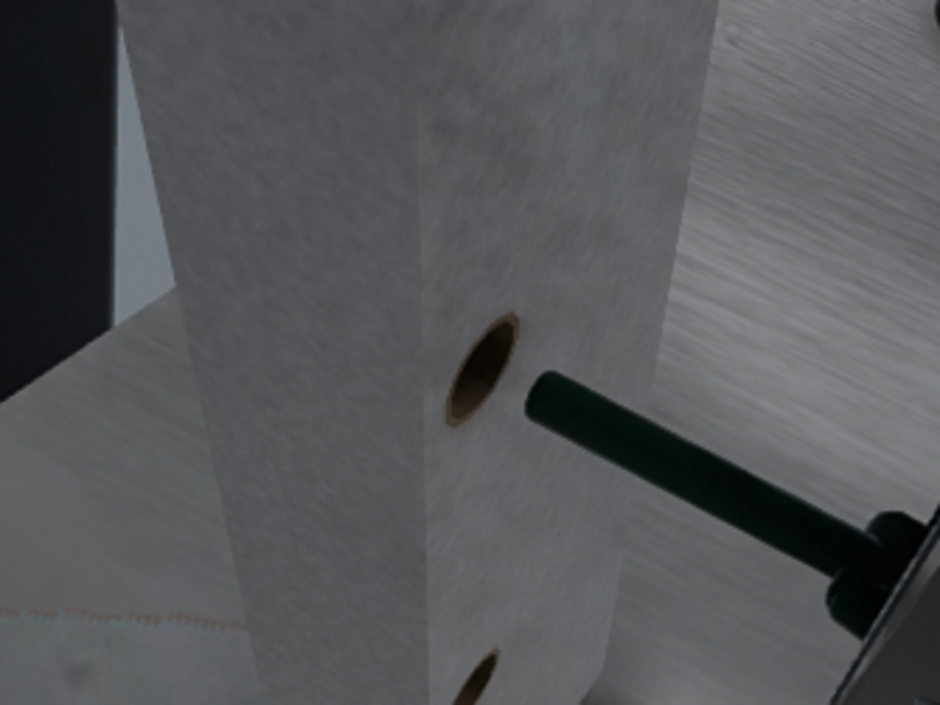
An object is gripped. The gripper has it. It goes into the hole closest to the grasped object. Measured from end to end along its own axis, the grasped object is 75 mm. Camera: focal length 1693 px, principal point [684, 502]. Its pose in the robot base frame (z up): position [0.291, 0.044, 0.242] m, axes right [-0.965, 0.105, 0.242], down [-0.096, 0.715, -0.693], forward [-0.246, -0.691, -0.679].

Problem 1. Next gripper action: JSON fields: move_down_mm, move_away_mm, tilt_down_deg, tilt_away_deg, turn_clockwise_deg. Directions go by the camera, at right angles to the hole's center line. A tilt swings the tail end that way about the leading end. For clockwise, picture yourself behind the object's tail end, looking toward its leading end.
{"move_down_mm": 0.6, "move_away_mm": 3.8, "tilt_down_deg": 0, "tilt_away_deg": -4, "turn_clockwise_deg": 0}

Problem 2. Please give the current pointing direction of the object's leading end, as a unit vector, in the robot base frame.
[0.86, -0.51, 0.06]

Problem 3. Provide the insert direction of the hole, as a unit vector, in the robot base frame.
[0.83, -0.56, 0.00]

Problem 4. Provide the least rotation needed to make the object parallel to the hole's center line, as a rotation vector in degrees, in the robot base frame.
[2, 3, -3]
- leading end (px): [532, 389]
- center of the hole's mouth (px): [482, 370]
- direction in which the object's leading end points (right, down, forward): [-0.87, -0.49, 0.11]
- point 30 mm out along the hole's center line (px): [800, 546]
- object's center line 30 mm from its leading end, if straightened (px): [864, 573]
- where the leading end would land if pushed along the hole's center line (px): [472, 356]
